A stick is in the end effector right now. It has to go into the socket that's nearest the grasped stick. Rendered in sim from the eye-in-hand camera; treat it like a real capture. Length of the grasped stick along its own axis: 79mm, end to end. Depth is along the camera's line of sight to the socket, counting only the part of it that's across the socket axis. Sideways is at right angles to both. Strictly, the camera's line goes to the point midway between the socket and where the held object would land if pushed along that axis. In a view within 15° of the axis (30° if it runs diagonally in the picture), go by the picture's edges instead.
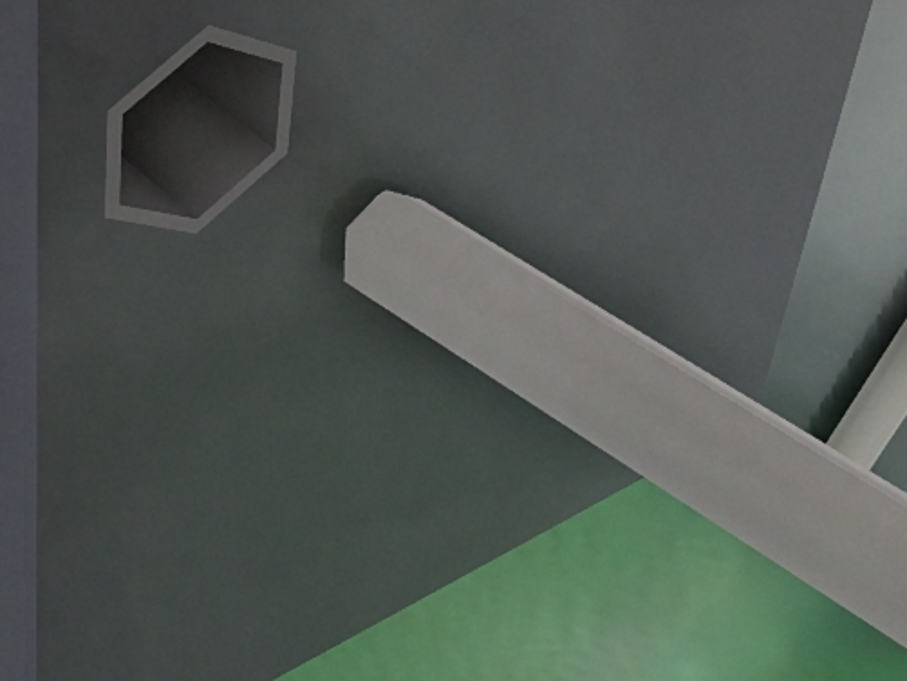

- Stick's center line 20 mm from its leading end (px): (805, 505)
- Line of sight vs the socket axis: 48.7°
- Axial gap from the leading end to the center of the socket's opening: 1.6 mm
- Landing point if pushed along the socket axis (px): (348, 214)

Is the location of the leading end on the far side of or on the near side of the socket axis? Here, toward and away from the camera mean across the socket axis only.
Far side
